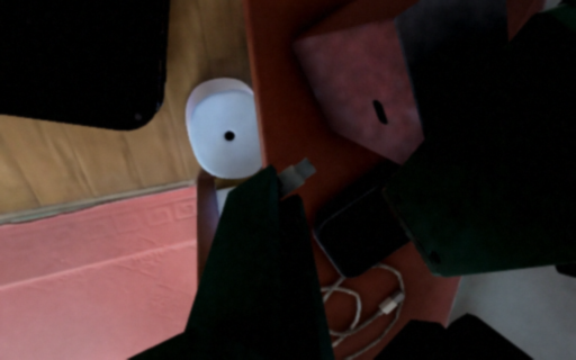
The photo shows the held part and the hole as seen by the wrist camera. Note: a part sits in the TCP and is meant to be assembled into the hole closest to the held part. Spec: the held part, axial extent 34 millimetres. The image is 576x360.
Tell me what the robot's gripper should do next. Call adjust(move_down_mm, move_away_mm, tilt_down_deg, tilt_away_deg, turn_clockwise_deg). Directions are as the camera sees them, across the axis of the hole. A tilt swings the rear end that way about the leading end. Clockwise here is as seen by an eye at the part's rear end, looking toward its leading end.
adjust(-1.7, -4.5, -1, -13, 0)

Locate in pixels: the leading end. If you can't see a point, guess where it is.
(311, 164)

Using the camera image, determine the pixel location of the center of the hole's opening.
(380, 112)

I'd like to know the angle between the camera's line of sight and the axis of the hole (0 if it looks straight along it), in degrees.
64

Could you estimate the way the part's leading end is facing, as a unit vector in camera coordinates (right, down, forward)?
[0.80, -0.56, -0.19]

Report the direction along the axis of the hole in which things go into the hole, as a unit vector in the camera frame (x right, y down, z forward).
[0.82, -0.57, 0.04]

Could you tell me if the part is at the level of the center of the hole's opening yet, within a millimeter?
no

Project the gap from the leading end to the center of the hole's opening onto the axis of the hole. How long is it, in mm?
35 mm

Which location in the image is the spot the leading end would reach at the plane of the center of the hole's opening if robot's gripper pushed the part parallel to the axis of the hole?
(378, 118)
